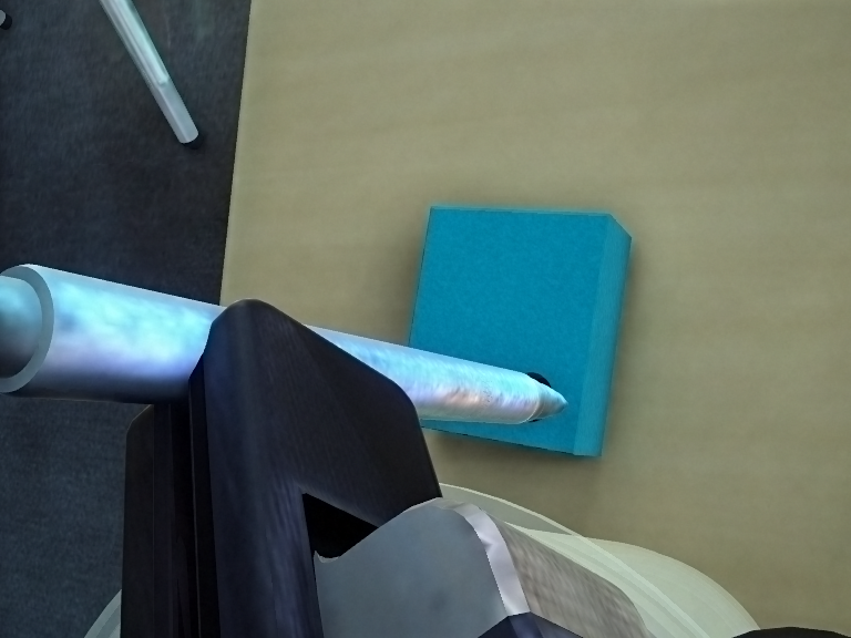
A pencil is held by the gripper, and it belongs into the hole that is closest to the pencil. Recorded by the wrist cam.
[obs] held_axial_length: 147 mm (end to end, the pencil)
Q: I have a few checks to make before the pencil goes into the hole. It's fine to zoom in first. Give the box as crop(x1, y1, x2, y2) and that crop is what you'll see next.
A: crop(470, 270, 700, 500)
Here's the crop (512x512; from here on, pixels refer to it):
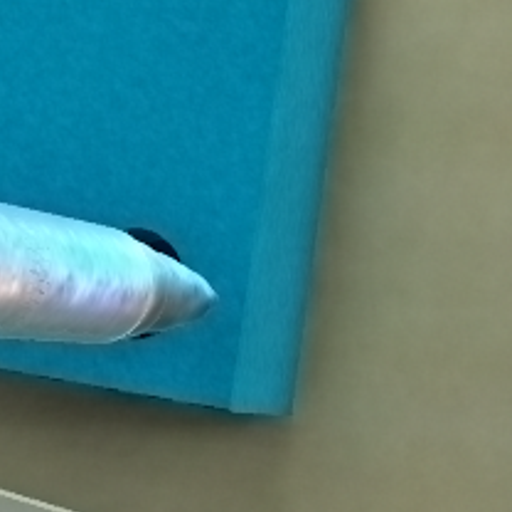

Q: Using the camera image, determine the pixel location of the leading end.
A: (214, 301)

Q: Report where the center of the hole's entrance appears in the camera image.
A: (132, 283)

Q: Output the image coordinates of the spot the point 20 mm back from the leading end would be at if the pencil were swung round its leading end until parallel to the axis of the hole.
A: (143, 284)

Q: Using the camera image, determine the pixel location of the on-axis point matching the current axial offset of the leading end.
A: (127, 282)

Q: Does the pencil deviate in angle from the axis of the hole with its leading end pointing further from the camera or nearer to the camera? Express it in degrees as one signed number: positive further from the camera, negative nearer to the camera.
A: 1

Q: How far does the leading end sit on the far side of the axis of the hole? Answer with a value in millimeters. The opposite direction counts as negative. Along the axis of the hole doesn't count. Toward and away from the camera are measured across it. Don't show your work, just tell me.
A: -8.6

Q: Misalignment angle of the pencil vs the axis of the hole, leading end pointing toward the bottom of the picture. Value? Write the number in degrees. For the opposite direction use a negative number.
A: -1
